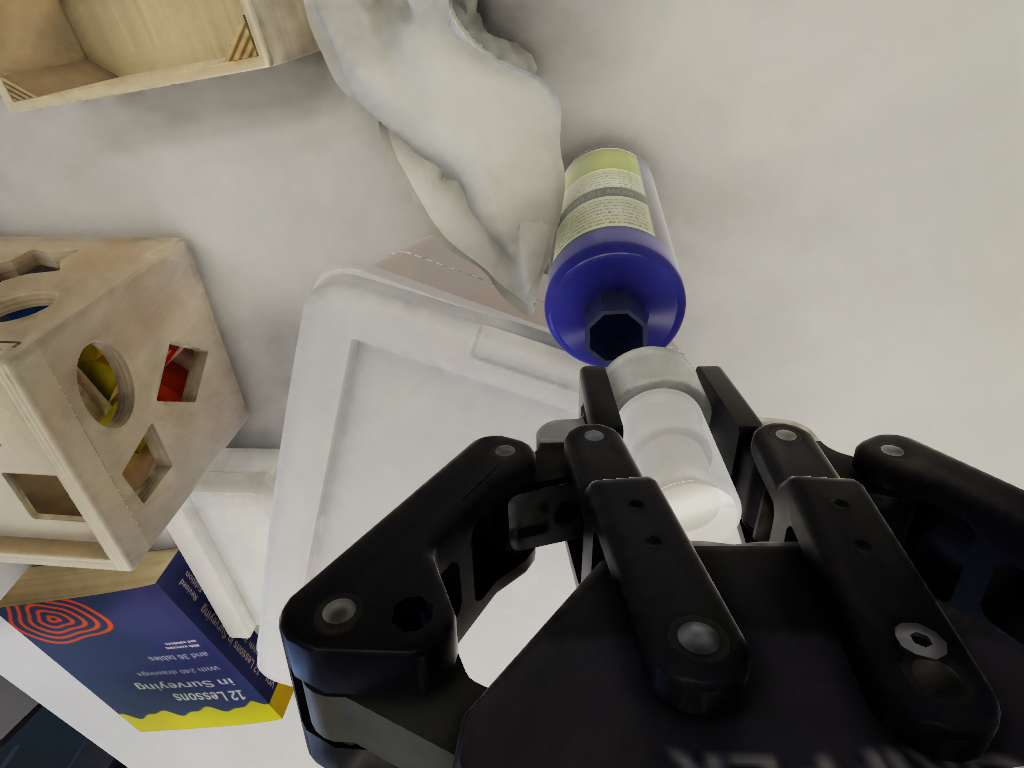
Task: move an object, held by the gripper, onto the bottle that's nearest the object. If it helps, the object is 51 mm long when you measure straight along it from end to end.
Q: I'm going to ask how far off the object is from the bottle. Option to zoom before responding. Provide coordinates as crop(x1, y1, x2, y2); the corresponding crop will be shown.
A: crop(400, 210, 860, 670)
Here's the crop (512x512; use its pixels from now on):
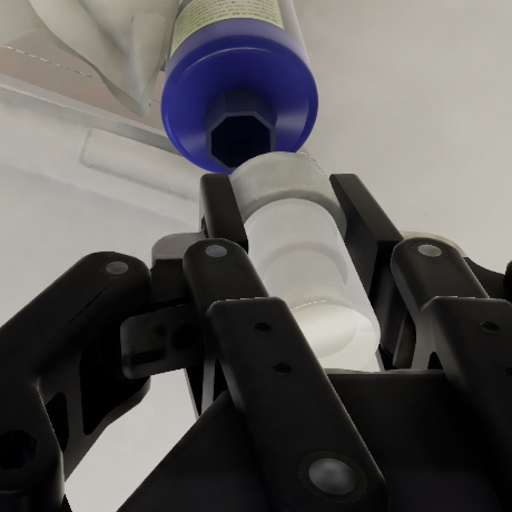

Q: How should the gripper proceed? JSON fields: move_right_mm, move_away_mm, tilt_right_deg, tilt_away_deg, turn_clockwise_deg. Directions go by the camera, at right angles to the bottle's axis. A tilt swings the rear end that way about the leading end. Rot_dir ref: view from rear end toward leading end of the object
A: {"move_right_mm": -7.5, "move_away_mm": 4.1, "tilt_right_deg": -5, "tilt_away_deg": 3, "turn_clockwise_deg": 0}

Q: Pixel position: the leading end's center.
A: (275, 200)

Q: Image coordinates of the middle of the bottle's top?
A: (240, 142)

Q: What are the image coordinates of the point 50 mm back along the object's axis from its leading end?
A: (320, 340)

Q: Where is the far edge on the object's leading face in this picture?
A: (279, 245)

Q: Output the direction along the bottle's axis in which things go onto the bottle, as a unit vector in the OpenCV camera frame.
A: [0.10, -0.57, 0.82]

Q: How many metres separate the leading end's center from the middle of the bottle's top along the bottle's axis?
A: 0.0375 m

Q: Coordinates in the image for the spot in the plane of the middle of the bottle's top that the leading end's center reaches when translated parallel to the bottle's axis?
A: (264, 127)

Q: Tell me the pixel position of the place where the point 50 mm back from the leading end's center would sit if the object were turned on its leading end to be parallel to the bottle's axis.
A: (296, 353)
